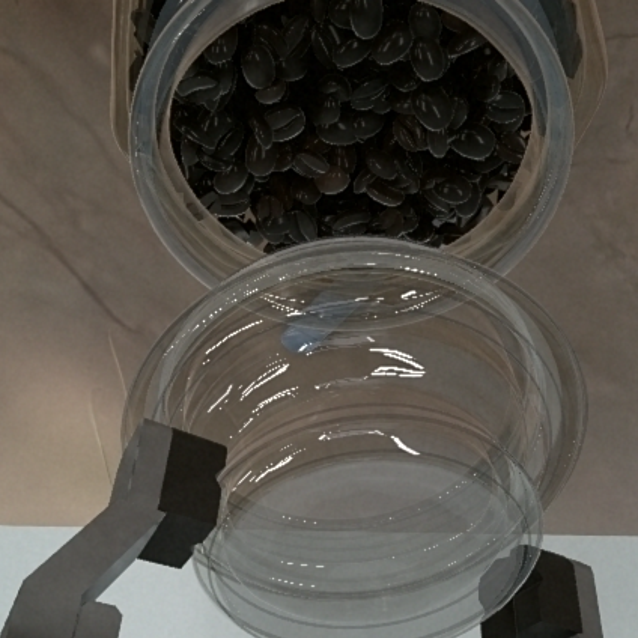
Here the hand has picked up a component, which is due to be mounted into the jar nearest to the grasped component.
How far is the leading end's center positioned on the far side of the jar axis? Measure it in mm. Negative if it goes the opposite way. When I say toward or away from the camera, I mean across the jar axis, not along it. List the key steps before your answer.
Leading end at [346, 403], jar at [346, 189]
Gap along the axis ≈ 40.8 mm
Pushed straight in, it lands at [350, 270]
Its miss has a component of 80.0 px away from the camera
Scale that way ≈ 3.36 px/mm
Offset = 80.0 / 3.36 = 23.8 mm
Answer: 23.8

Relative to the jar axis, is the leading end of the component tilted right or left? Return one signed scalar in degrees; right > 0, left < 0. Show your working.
Leading end at [346, 403]
30 mm back along its center line: [359, 500]
If it were straight, that would be at [343, 524]
The difference has a component of 15.2 px right
At about 5.1 px/mm, that's 15.2 / 5.1 = 3.0 mm
Its back end leans asin(3.0 / 30) = 6° that way, so its leading end points left
Answer: -6

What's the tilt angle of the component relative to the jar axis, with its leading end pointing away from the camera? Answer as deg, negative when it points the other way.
15

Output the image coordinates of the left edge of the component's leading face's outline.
[163, 410]

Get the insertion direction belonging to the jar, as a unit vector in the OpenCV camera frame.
[0.05, -0.86, 0.51]
